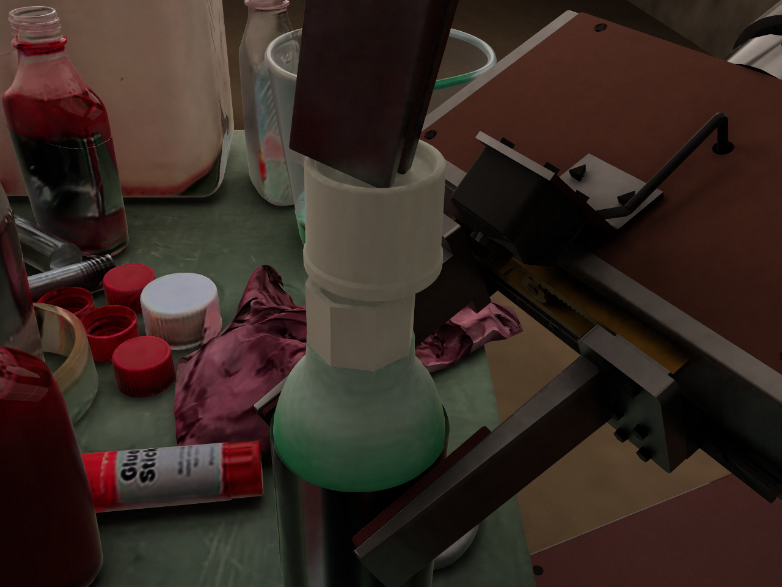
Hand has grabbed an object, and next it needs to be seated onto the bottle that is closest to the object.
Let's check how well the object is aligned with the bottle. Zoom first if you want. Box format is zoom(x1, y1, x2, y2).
zoom(250, 140, 470, 360)
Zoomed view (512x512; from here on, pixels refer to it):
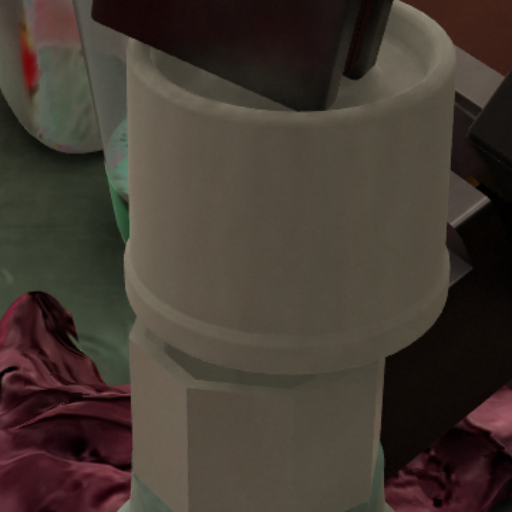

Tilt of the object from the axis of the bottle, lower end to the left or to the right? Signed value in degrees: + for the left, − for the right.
0

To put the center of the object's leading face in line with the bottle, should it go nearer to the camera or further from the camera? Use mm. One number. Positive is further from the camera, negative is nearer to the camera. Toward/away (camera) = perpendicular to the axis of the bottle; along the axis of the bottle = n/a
-1.2

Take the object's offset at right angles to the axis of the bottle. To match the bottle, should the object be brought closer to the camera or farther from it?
Closer
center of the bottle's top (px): x=261, y=320
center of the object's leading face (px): x=286, y=290
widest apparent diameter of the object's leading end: 321 px
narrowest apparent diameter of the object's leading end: 176 px
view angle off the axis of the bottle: 56 deg
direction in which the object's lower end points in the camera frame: [-0.03, 0.82, 0.58]

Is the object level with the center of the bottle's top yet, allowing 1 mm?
no
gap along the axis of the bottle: 2.9 mm
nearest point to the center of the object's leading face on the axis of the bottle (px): x=261, y=296
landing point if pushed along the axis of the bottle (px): x=286, y=314
